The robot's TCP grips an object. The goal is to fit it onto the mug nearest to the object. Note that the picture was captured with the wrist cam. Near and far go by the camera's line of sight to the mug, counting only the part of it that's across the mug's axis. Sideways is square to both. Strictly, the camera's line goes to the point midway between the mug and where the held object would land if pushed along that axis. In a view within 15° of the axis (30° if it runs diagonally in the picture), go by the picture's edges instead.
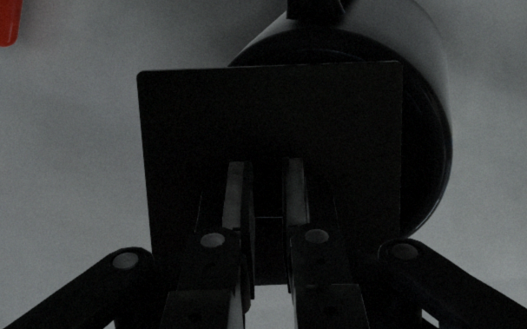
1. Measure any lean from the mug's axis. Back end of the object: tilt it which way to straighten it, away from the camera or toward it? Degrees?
Away from the camera, 12°
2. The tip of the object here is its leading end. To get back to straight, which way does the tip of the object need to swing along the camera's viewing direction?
Toward the camera
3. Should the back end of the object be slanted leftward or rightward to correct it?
It should be slanted leftward.
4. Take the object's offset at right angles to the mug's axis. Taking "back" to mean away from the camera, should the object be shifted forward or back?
forward
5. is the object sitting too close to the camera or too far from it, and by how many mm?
too far from the camera, 9.2 mm
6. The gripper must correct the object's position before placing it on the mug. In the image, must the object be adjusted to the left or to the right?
To the right
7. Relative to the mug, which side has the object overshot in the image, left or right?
Left
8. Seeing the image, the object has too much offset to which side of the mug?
The left
